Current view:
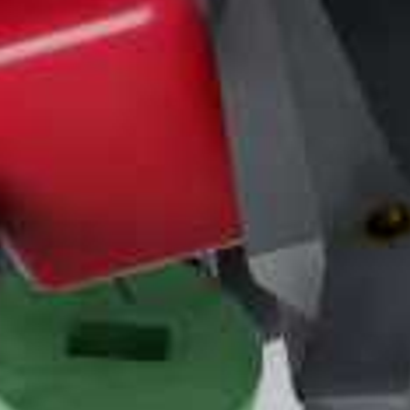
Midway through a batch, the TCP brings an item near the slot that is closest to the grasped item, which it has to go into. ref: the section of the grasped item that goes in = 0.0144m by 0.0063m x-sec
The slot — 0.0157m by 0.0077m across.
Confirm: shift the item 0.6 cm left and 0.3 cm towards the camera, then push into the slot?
No. Swing the item's back end 22 degrees right and 15 degrees away from the camera, pivoting on its leading end. Twist it 3 degrees clockwise, as seen from its back end. Then make that move, and push it straight in.
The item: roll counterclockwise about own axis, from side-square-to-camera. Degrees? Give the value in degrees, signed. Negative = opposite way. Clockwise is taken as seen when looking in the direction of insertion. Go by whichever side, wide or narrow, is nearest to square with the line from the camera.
-16
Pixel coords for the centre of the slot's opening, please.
(119, 341)
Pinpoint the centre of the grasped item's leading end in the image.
(171, 278)
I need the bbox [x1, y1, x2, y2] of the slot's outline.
[66, 319, 171, 362]
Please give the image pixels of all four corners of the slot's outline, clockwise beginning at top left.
(67, 319), (169, 327), (171, 362), (66, 355)
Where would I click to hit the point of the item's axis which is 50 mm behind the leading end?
(55, 52)
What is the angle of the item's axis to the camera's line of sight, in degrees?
39 degrees
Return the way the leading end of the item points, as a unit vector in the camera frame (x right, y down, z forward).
[0.29, 0.57, 0.77]
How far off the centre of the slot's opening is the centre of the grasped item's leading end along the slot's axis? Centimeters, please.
1.1 cm
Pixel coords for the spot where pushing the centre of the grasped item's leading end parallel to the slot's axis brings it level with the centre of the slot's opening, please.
(162, 332)
